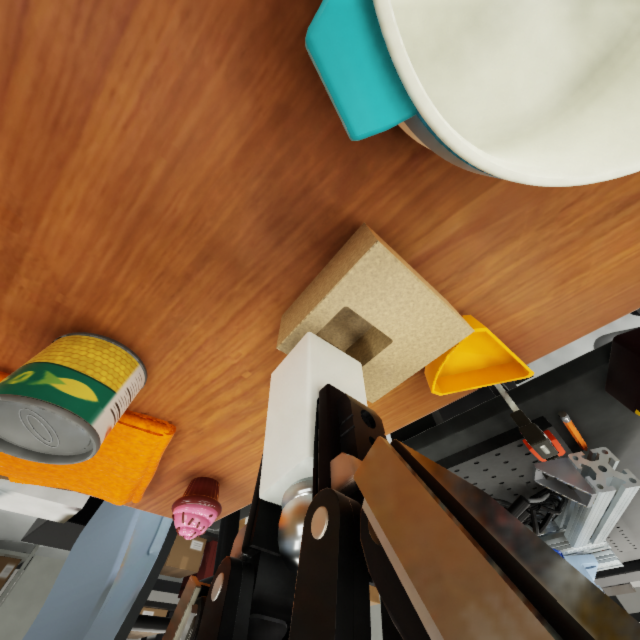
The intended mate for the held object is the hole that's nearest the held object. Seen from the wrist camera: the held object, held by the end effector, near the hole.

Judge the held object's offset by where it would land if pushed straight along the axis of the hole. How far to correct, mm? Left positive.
-18 mm

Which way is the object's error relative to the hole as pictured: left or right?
Left

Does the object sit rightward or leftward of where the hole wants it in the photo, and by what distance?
Leftward, 18 mm

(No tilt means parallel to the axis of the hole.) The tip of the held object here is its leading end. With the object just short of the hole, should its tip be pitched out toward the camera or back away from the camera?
Out toward the camera

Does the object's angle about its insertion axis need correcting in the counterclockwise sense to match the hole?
No.

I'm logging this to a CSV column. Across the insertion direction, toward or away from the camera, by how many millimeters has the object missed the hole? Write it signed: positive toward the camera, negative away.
-4

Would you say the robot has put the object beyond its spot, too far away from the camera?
Yes

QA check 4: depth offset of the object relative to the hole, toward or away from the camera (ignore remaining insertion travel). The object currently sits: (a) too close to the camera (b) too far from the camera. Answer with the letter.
b
